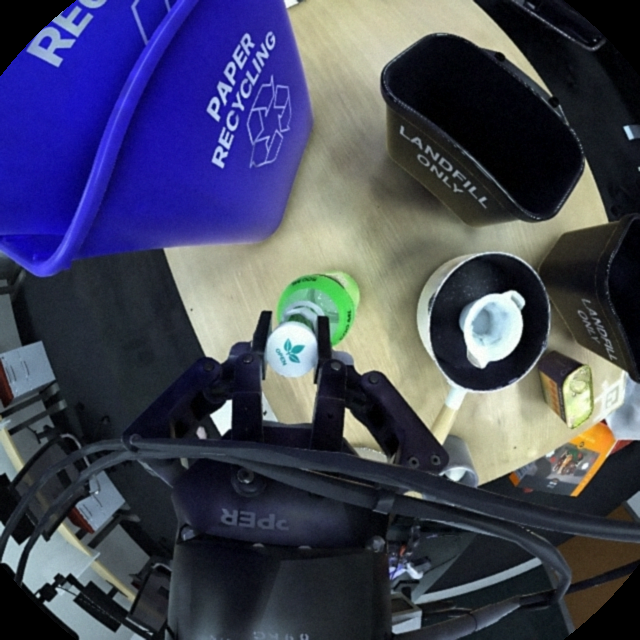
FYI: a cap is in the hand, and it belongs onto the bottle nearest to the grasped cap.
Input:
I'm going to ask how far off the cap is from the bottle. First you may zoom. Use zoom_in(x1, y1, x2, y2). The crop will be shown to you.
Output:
zoom_in(210, 280, 330, 400)
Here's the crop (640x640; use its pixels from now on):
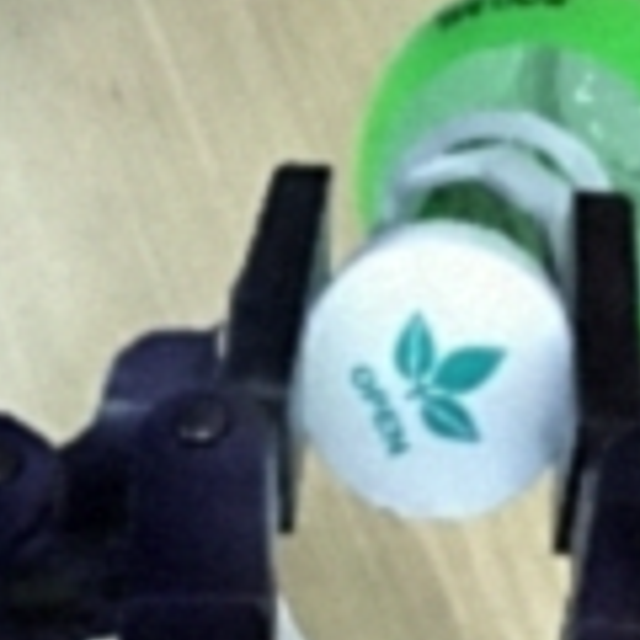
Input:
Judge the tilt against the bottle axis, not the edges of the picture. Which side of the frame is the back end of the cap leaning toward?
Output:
Right
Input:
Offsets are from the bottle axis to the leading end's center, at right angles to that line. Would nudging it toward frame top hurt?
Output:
No
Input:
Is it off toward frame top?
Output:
No
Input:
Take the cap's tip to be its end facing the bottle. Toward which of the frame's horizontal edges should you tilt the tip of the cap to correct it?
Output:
Toward the top edge
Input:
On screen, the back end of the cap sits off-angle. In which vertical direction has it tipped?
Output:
Up
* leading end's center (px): (441, 348)
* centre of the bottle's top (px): (460, 264)
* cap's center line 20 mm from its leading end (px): (438, 381)
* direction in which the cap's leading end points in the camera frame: [-0.08, -0.08, 0.99]
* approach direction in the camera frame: [0.17, -0.19, 0.97]
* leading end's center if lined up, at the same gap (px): (442, 280)
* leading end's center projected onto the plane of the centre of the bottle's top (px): (459, 329)
